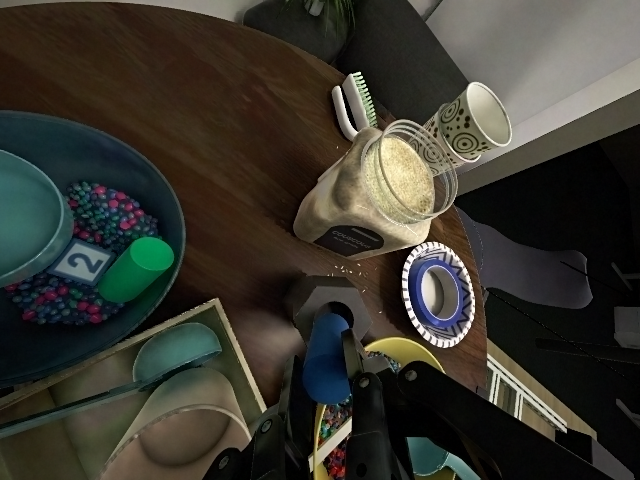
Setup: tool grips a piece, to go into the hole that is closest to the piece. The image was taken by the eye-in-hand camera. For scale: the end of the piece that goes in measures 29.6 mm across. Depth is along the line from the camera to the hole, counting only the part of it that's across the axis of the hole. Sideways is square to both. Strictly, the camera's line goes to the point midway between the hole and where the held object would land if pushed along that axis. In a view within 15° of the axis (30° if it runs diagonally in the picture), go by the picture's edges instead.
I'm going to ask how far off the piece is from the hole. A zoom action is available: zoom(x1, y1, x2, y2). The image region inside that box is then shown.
zoom(270, 260, 410, 400)
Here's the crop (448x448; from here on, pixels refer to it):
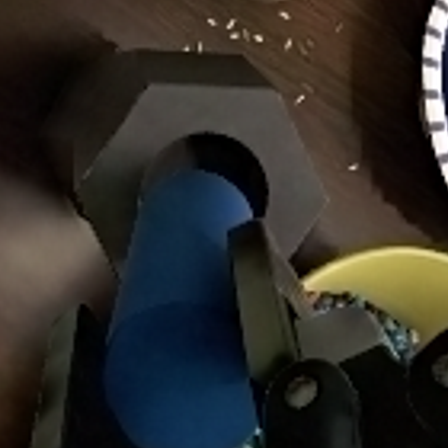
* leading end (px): x=195, y=226
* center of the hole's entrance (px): x=204, y=197
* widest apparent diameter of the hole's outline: 133 px
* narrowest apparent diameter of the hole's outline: 125 px
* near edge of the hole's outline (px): x=181, y=137
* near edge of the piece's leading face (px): x=175, y=171
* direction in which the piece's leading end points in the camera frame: [0.08, -0.06, 0.99]
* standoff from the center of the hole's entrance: 7.4 mm
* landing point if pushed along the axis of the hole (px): x=190, y=213

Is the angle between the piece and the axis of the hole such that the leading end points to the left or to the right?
right

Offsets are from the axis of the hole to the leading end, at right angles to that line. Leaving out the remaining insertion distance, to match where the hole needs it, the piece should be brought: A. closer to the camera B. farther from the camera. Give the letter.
A

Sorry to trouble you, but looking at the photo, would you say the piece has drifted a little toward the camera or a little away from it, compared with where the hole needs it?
away

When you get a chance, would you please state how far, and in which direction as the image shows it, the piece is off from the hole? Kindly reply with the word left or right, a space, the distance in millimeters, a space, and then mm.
left 4.8 mm
